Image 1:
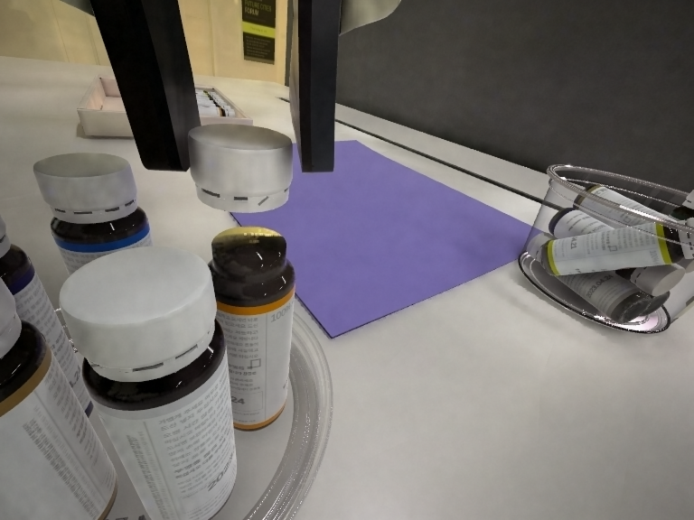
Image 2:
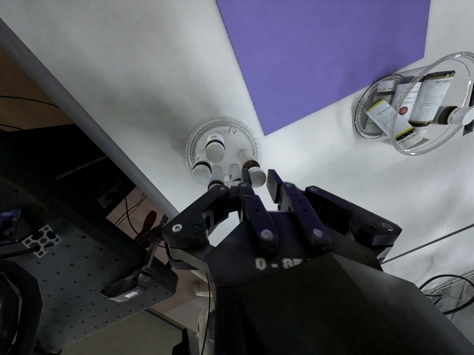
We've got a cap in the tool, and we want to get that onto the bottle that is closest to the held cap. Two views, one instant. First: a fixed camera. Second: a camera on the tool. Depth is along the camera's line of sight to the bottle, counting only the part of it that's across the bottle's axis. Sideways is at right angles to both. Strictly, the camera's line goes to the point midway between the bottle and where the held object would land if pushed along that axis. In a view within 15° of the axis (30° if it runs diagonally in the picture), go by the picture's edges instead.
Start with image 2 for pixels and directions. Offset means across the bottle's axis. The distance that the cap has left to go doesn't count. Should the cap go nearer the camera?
No
